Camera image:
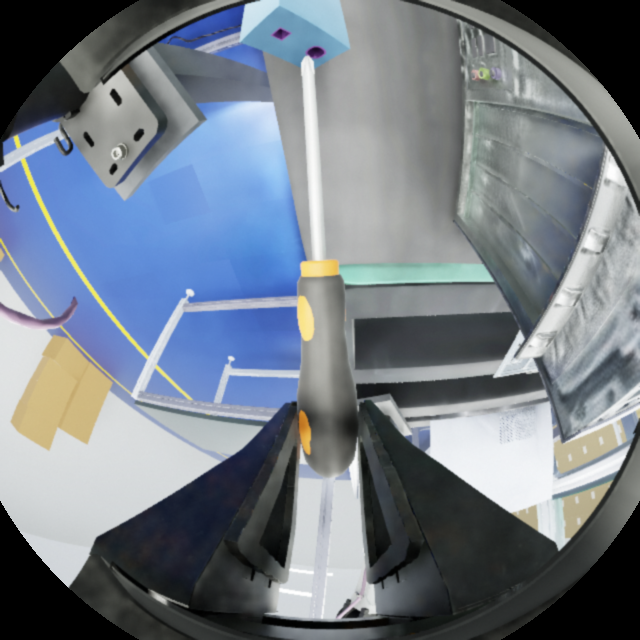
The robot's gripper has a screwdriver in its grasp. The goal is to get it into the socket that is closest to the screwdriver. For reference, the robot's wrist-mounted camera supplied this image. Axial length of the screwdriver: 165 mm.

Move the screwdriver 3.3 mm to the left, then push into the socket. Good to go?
No. That move goes the wrong way. Move the screwdriver 3.3 mm to the right. Then push it straight in.
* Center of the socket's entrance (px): (315, 52)
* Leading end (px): (307, 56)
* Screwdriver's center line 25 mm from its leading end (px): (310, 104)
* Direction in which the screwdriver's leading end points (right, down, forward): [-0.06, -0.97, -0.25]
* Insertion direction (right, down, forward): [-0.06, -0.97, -0.23]
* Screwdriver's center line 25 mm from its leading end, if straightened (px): (310, 103)
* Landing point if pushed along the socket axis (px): (306, 53)
